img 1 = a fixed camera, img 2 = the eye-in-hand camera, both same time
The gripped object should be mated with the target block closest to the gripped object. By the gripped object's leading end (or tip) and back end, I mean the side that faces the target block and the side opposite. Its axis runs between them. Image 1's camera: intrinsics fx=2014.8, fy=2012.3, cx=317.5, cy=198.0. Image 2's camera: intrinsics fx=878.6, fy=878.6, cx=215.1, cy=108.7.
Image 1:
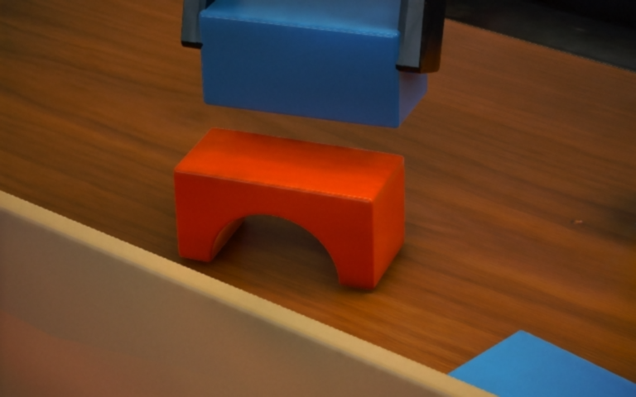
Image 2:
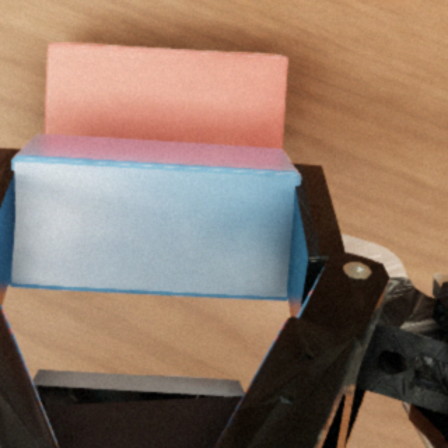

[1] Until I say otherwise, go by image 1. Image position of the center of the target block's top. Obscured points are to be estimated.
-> (289, 161)
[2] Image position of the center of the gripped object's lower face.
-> (315, 99)
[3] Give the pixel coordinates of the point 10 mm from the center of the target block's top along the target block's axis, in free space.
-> (288, 130)
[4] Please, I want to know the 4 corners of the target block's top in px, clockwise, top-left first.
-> (211, 125), (405, 154), (373, 200), (172, 169)
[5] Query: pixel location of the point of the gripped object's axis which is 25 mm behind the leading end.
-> (313, 18)
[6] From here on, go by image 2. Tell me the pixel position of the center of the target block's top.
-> (164, 107)
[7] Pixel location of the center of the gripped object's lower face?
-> (156, 198)
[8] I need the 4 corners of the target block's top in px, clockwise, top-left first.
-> (45, 42), (288, 54), (281, 171), (41, 160)
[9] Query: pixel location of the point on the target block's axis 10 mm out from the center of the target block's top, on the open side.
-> (163, 111)
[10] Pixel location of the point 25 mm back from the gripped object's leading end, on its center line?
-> (154, 224)
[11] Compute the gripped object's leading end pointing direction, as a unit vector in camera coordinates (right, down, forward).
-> [-0.05, -0.12, 0.99]
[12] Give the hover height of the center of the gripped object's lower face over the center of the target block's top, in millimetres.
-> 10.3 mm
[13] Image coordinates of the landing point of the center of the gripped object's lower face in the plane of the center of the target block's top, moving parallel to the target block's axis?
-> (158, 190)
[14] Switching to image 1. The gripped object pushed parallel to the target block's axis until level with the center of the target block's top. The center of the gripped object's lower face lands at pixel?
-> (316, 130)
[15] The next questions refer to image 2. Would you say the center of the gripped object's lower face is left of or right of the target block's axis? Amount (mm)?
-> Left, 1.6 mm
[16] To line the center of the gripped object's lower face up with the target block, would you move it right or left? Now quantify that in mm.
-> Right, 1.6 mm
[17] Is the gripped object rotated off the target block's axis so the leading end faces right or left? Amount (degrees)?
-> Left, 1°
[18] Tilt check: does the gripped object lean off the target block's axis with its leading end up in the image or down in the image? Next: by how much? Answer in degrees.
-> Up, 2°
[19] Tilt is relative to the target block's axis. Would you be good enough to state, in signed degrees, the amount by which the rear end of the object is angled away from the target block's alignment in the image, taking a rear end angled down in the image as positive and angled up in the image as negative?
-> +2°
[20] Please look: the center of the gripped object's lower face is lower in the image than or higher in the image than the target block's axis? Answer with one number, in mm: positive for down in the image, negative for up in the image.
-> 20.7
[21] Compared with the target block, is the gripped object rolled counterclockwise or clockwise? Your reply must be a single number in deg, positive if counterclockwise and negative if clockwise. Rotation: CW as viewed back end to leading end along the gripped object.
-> -1
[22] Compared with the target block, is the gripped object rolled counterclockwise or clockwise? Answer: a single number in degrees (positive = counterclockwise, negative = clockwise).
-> -1
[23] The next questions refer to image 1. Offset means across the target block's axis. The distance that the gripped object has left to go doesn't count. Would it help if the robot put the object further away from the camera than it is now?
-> No
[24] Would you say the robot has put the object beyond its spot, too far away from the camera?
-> Yes
